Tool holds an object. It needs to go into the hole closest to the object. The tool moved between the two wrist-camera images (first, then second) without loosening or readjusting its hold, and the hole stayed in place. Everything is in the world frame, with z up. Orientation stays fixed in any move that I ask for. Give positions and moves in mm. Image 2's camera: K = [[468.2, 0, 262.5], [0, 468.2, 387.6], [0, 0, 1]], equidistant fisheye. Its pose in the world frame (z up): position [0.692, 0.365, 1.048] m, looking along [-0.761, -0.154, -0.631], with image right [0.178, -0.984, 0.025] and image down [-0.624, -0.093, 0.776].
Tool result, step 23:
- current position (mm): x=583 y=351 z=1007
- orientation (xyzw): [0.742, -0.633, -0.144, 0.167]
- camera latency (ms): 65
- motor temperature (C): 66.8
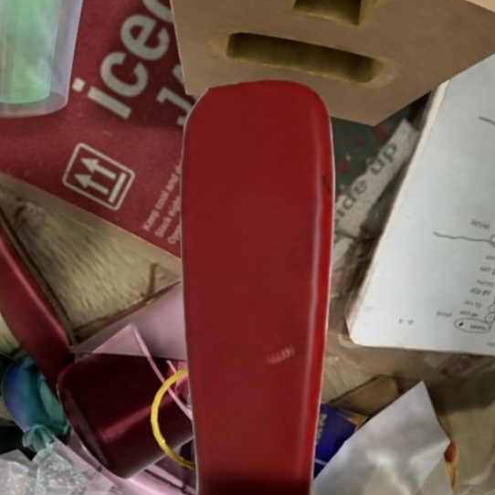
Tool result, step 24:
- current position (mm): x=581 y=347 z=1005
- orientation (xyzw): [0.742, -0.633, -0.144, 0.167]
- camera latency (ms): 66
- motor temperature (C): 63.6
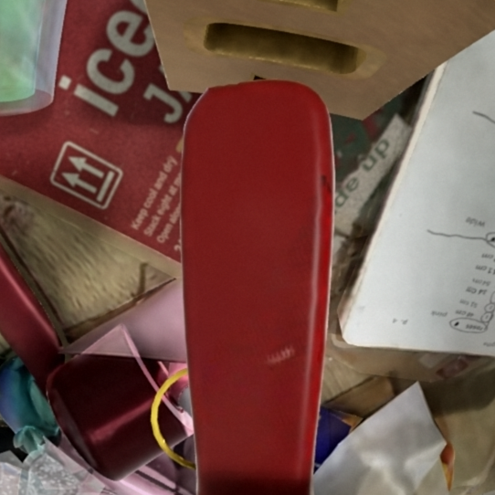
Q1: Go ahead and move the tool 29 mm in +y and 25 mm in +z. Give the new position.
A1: x=581 y=376 z=1030

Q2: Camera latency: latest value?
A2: 66 ms

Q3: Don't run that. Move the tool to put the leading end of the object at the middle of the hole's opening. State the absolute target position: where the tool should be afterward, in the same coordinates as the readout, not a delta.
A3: x=589 y=344 z=1001

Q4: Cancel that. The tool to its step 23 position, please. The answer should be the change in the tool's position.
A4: x=2 y=4 z=2
